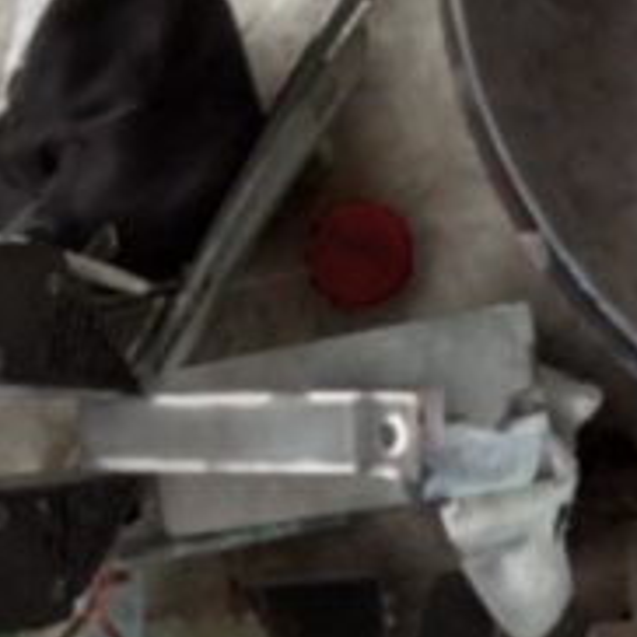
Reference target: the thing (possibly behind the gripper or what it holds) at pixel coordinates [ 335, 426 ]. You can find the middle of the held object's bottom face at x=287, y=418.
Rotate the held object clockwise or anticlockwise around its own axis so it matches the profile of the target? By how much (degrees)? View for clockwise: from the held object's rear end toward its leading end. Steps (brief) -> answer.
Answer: Across its leading end, its midline runs from x=286, y=387 to x=287, y=448
Matched to the target, that would run from x=281, y=388 to x=292, y=448
So it's rolled about 9° clockwise
Answer: anticlockwise, 9°

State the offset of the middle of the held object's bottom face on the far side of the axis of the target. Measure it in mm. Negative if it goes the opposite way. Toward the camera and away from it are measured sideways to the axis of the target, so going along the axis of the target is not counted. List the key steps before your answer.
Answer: Leading end at x=287, y=418, target at x=335, y=426
Gap along the axis ≈ 8.7 mm
Pushed straight on, it lands at x=295, y=416
Its miss has a component of 37.0 px further from the camera
Scale that way ≈ 3.13 px/mm
Offset = 37.0 / 3.13 = 11.8 mm
Answer: 11.8

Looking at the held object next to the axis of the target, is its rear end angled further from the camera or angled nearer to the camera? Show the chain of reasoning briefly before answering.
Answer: If it were straight, the held object would be seen about 17° from end-on
It's seen about 9° from end-on
Its rear end leans 17 - 9 = 8° nearer to the camera, so its leading end points further from the camera
Answer: nearer

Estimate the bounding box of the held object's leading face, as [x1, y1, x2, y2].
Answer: [138, 385, 444, 450]

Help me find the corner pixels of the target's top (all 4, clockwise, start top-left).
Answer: x=137, y=378, x=528, y=300, x=559, y=480, x=167, y=539

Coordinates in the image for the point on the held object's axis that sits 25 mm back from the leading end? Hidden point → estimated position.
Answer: x=273, y=424
